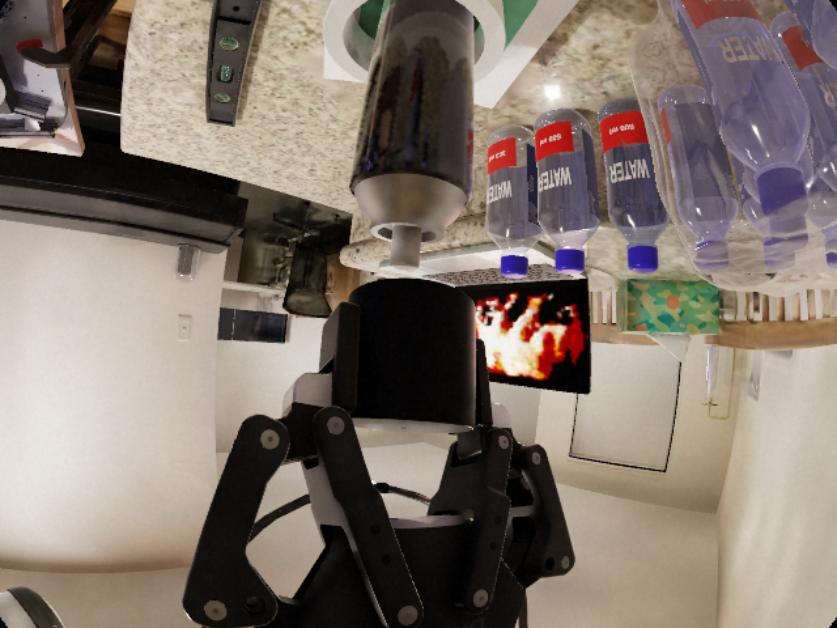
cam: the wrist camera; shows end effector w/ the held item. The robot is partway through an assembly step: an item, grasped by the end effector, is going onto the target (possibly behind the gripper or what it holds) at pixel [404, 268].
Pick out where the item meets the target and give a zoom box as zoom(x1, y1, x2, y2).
zoom(320, 230, 510, 420)
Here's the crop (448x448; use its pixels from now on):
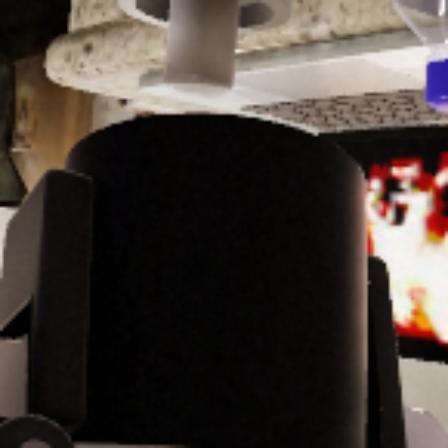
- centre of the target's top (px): (197, 89)
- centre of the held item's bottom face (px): (214, 185)
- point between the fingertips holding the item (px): (203, 226)
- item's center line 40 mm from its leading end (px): (200, 421)
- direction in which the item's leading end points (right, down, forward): [0.05, -0.92, 0.40]
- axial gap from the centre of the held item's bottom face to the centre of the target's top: 15.8 mm
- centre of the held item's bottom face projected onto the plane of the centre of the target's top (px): (221, 94)

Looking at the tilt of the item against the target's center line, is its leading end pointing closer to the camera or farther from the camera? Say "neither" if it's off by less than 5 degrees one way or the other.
farther

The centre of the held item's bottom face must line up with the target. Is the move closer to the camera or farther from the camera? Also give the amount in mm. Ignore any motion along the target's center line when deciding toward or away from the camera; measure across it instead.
Hard to tell from this view: probably between 5.0 mm closer and 7.0 mm farther. I'd look again from closer, or from another side.
